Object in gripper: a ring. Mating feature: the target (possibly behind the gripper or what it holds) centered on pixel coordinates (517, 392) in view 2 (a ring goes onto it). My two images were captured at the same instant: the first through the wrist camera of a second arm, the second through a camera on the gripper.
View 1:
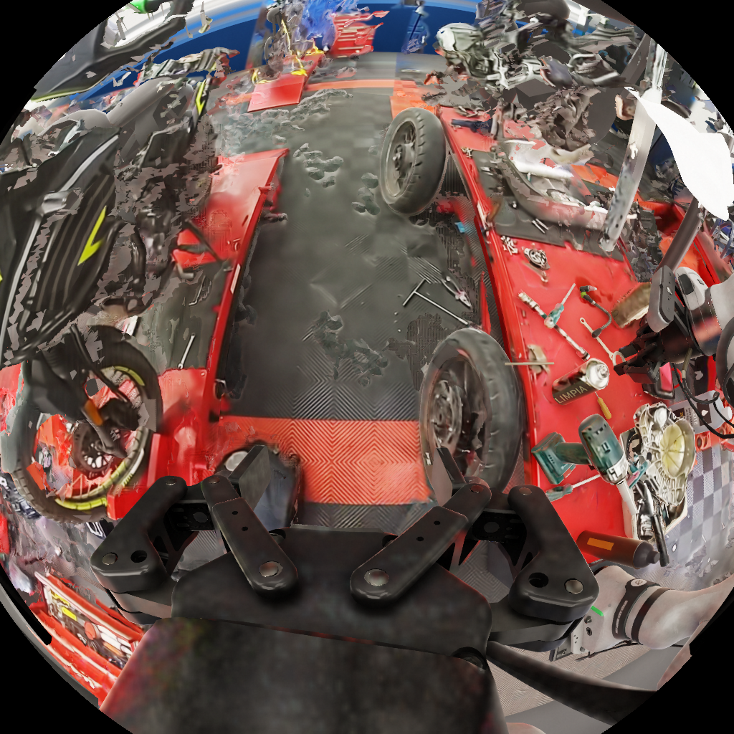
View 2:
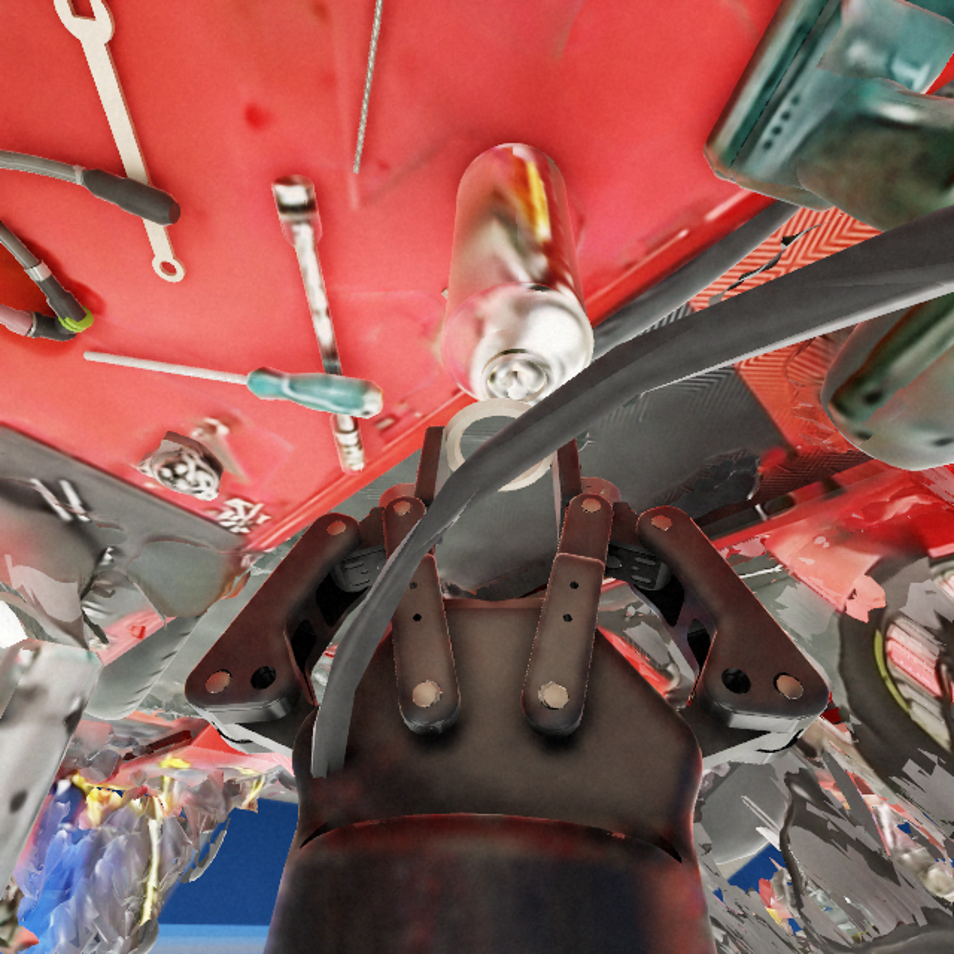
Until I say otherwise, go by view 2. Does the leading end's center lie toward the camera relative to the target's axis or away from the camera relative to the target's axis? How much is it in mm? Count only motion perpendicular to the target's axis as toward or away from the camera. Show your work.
View 2: leading end at (499, 442), target at (517, 392)
View 1: leading end at (618, 362), target at (605, 369)
Let g be the gap along the axis, d the offset away from view 2's camera, and s the offset to the right in view 2
s ≈ -7.1 mm
In view 2 it looks 17.5 mm out along the axis: 0.67 g + 0.74 d + 0.02 s = 17.5
In view 1 it looks 29.2 mm out along the axis: 0.73 g - 0.36 d - 0.58 s = 29.2
Solving: g = 31.9 mm, d = -5.0 mm
Final answer: 5.0 mm toward
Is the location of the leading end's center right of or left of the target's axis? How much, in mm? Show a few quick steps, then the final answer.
Leading end at (499, 442), target at (517, 392)
Gap along the axis ≈ 31.9 mm
Pushed straight on, it lands at (499, 382)
Its miss has a component of 17.8 px left
Scale that way ≈ 2.51 px/mm
Offset = 17.8 / 2.51 = 7.1 mm
Final answer: 7.1 mm left
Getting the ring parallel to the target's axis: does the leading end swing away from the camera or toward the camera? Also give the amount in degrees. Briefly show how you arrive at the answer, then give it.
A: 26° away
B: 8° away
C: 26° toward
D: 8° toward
If it were straight, the ring would be seen about 47° from end-on
It's seen about 39° from end-on
Its back end leans 47 - 39 = 8° toward the camera, so its leading end points away from the camera
Final answer: D
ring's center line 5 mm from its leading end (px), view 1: (620, 361)
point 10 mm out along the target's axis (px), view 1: (608, 367)
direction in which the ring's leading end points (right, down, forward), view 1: [-0.08, 0.24, 0.97]
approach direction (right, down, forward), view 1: [0.03, 0.33, 0.94]
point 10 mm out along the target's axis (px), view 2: (518, 409)
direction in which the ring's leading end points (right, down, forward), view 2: [0.04, -0.68, 0.73]
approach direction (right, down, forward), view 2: [0.02, -0.78, 0.63]
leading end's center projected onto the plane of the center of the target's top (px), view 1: (608, 368)
